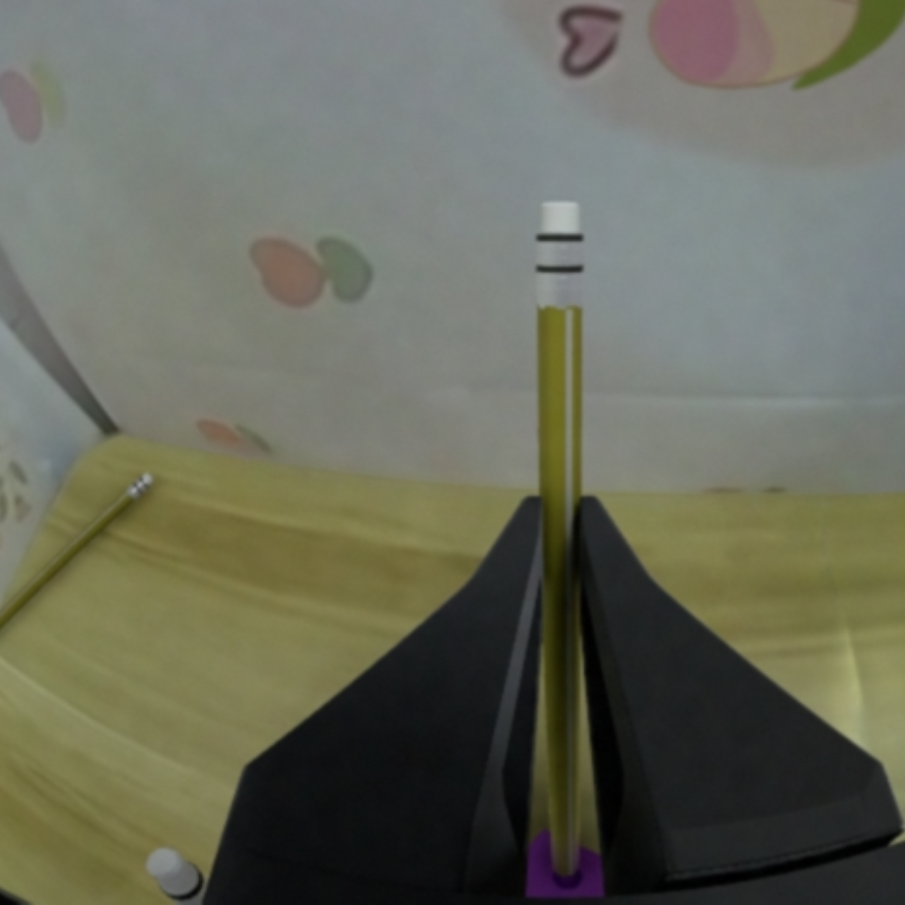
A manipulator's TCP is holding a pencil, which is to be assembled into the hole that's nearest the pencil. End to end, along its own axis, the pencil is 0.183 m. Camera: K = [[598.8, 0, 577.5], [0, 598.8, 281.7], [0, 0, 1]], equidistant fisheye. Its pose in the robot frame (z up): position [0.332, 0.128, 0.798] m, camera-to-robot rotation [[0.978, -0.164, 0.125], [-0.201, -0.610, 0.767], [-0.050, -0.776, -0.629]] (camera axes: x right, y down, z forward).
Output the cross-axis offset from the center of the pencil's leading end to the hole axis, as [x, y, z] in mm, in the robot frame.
[0.0, -3.3, 1.8]
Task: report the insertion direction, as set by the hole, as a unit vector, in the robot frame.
[-0.15, -0.47, -0.87]
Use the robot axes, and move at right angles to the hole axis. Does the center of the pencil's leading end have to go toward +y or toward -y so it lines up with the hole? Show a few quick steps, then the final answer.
Move to the right ≈ 0.5 mm, along [0.98, -0.18, -0.07]
Move away from the viewer ≈ -3.8 mm, along [0.12, 0.86, -0.49]
y: 0.5 × -0.18 + -3.8 × 0.86 = -3.4 mm
Final answer: -y
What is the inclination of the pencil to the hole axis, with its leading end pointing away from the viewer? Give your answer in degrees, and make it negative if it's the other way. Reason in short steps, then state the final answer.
If it were straight, the pencil would be seen about 24° from end-on
It's seen about 29° from end-on
Its tail end leans 29 - 24 = 5° away from the viewer, so its leading end points toward the viewer
Final answer: -5
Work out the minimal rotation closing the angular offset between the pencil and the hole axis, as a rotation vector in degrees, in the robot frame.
[5, -1, 0]
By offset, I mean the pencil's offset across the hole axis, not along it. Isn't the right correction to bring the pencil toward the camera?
Yes
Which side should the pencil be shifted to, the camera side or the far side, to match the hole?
The camera side, 3.8 mm.
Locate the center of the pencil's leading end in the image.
x=565, y=866
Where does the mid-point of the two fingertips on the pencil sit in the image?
x=561, y=520
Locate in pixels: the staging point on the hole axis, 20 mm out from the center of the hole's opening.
x=567, y=851
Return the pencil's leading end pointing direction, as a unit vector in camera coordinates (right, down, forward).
[0.00, 1.00, 0.08]
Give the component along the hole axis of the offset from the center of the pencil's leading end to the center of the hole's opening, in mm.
0.3
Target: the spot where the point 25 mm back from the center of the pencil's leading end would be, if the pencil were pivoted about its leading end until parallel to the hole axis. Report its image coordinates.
x=564, y=832
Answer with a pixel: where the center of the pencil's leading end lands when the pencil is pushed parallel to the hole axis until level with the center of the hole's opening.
x=565, y=867
